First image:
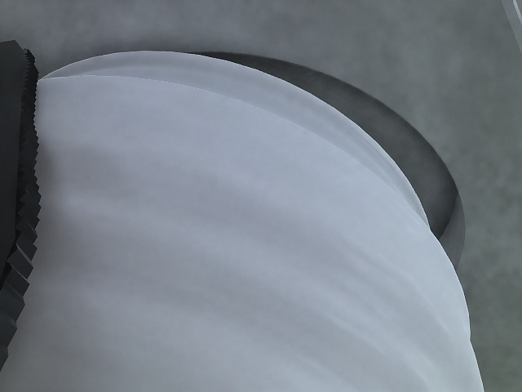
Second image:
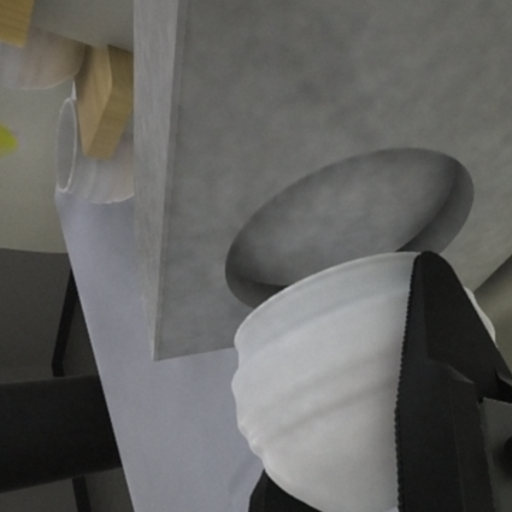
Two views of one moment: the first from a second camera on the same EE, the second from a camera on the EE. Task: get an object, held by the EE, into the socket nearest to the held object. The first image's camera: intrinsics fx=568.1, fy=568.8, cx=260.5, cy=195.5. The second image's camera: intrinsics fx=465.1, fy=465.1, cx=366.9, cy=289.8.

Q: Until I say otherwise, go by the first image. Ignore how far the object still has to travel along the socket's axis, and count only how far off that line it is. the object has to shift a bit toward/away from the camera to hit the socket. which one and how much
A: away, 10.2 mm
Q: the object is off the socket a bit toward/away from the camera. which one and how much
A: toward, 10.2 mm
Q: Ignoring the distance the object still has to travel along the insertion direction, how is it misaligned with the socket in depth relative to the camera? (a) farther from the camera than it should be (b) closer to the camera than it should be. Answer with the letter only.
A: b
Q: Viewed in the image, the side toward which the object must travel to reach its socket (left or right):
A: Right
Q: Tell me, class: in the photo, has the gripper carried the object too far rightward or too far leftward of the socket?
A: It has carried it too far leftward.
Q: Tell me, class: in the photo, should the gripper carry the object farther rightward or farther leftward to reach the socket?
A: It should carry it farther rightward.
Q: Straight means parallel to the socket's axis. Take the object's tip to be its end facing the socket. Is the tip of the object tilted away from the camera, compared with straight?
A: Yes
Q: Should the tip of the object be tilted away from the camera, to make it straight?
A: No
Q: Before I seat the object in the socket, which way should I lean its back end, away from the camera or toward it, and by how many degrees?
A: Away from the camera, by 2 degrees.
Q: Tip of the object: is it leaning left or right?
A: Right.
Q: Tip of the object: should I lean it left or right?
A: Left.
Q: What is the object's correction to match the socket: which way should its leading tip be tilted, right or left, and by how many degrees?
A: Left, 3 degrees
